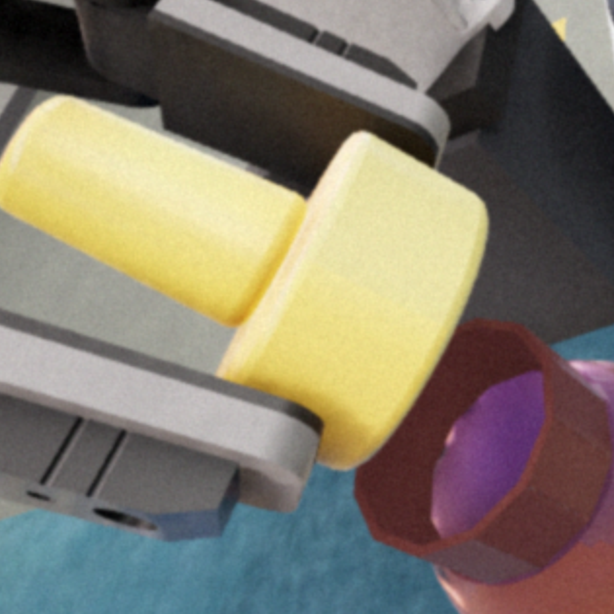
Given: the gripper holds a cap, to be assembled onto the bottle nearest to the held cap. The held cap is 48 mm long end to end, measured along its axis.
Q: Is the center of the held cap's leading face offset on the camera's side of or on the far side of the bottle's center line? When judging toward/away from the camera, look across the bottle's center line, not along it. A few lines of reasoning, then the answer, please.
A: Leading end at (414, 332), bottle at (448, 427)
Gap along the axis ≈ 10.2 mm
Pushed straight on, it lands at (461, 364)
Its miss has a component of 24.9 px away from the camera
Scale that way ≈ 4.66 px/mm
Offset = 24.9 / 4.66 = 5.3 mm
So: Far side

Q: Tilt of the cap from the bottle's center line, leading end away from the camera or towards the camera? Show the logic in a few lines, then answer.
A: If it were straight, the cap would be seen about 54° from end-on
It's seen about 78° from end-on
Its back end leans 78 - 54 = 24° away from the camera, so its leading end points towards the camera
So: Towards

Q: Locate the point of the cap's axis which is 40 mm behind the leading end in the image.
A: (101, 183)

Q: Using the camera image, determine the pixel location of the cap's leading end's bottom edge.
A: (344, 469)

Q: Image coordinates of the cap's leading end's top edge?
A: (481, 201)

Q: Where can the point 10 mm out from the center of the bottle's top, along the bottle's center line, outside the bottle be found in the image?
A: (399, 398)
